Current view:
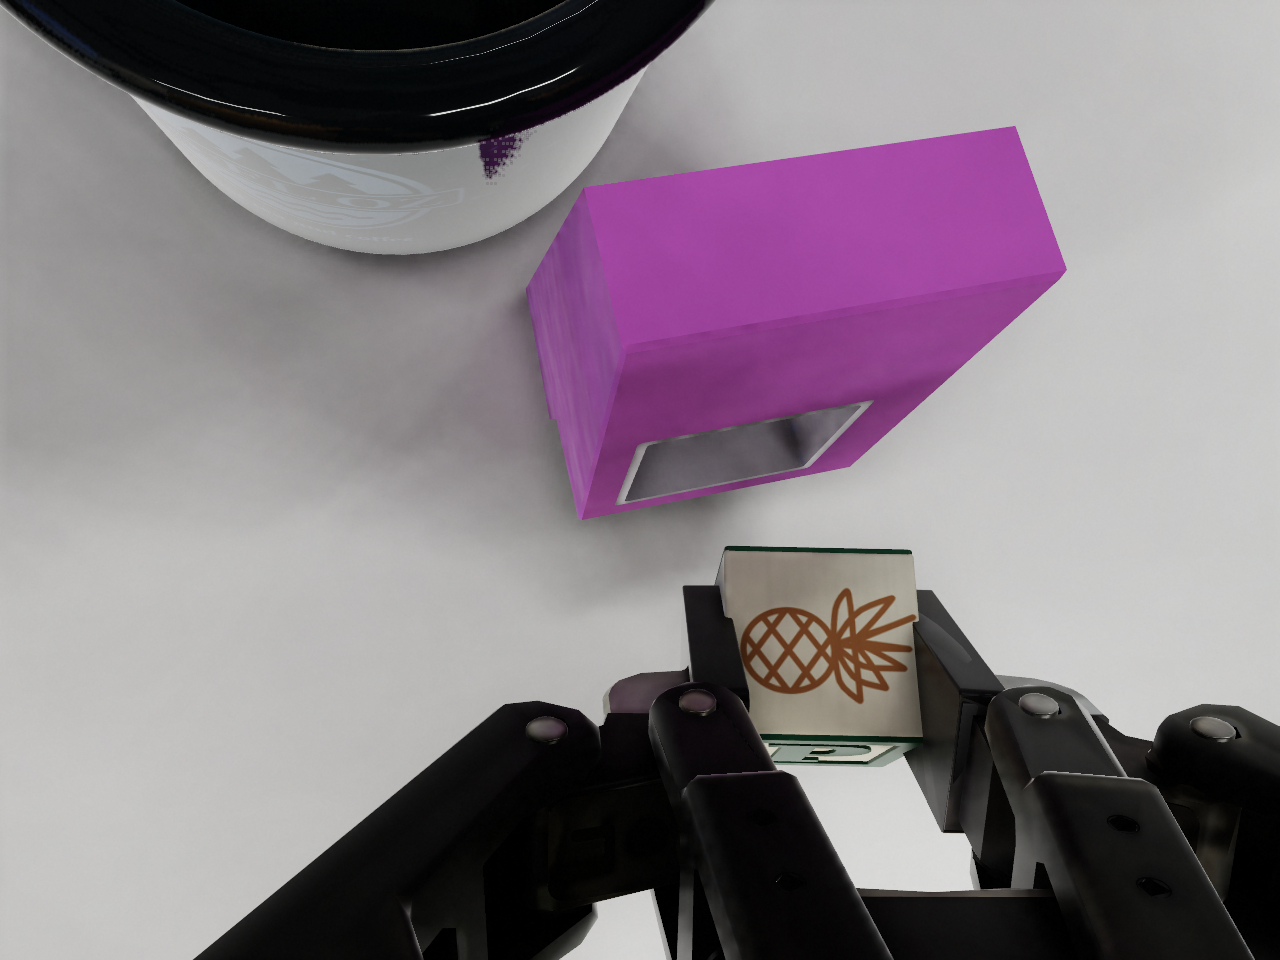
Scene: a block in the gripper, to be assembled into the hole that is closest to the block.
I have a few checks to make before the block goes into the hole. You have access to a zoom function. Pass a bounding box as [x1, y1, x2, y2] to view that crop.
[520, 280, 1120, 880]
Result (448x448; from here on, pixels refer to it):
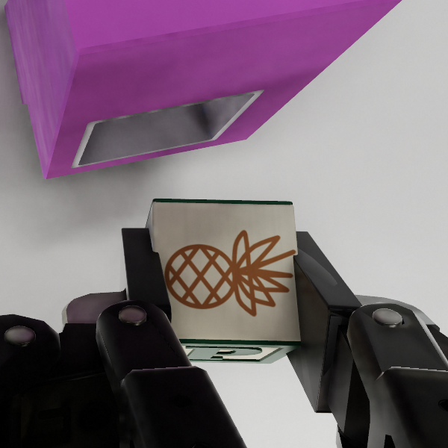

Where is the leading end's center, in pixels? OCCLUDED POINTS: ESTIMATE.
(212, 220)

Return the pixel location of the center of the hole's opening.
(159, 132)

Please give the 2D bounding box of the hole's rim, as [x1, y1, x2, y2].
[77, 93, 255, 165]

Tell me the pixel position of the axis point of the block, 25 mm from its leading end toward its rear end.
(216, 332)

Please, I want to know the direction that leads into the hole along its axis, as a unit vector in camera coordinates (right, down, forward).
[-0.22, -0.95, 0.24]

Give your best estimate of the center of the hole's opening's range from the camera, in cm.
17.0 cm

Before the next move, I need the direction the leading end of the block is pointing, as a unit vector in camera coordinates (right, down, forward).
[0.02, -0.93, 0.38]

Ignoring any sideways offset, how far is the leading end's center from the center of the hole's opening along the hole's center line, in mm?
20.3 mm

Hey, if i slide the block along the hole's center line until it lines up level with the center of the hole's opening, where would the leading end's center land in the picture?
(189, 135)

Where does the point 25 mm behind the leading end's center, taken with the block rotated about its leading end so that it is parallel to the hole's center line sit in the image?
(242, 331)

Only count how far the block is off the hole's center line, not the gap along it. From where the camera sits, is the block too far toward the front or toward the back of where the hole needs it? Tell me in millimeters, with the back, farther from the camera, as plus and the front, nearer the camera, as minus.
+10.3 mm

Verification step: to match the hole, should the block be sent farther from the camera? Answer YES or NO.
NO

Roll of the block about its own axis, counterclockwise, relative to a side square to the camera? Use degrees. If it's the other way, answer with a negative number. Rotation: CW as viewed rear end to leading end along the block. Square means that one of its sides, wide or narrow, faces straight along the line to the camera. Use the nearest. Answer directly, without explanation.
-10

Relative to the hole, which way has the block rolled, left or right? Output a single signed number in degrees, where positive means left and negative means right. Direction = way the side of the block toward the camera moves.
5

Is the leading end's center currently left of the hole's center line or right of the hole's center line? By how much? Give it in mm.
right, 6.2 mm

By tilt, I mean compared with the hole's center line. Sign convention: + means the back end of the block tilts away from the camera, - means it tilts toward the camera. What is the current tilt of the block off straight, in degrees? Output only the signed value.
-11

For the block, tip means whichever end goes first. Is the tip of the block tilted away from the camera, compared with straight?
Yes

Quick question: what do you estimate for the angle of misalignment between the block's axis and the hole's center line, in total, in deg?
16°
